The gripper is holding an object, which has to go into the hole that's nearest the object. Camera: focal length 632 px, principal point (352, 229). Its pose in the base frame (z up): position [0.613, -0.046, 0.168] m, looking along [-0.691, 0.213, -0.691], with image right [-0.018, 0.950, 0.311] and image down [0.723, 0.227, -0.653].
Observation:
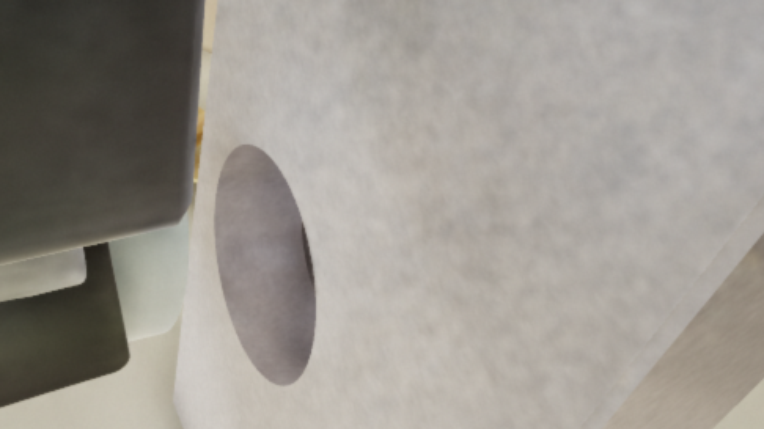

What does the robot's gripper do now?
Swing the object's rear end 4° down in the image and 3° farther from the camera, pivoting on its leading end. Shift the object 10.2 mm down in the image and 5.9 mm closer to the camera. Then push it straight in.
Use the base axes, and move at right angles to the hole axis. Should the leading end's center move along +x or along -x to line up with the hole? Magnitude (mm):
+x, 10.3 mm
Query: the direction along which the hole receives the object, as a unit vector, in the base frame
[-0.47, 0.88, 0.00]
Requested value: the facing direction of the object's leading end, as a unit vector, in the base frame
[-0.45, 0.89, -0.09]
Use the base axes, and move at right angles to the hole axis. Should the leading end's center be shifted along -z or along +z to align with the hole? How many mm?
-z, 1.5 mm
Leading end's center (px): (150, 221)
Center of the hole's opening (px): (257, 265)
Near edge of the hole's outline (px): (312, 263)
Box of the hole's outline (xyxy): [214, 144, 315, 385]
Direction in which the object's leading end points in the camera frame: [0.82, -0.07, 0.56]
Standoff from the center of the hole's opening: 15.2 mm
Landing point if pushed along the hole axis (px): (236, 210)
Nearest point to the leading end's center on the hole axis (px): (169, 282)
